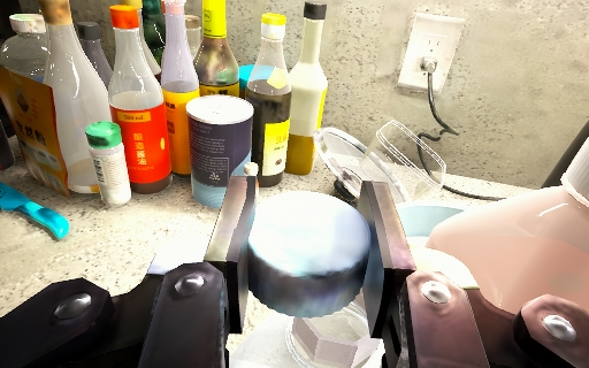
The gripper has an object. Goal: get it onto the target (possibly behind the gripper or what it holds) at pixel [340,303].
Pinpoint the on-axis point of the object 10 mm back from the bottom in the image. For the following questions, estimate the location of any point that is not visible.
(305, 239)
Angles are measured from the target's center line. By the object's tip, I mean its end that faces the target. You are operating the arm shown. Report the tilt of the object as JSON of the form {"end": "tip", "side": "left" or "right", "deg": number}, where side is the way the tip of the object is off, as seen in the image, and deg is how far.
{"end": "tip", "side": "right", "deg": 3}
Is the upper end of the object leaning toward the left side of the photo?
Yes
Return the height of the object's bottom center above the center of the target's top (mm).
13 mm
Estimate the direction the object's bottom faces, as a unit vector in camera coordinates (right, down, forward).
[-0.05, 0.83, 0.56]
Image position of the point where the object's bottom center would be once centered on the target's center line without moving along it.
(349, 273)
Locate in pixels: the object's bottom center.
(303, 267)
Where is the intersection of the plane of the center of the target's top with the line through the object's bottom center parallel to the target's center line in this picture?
(298, 297)
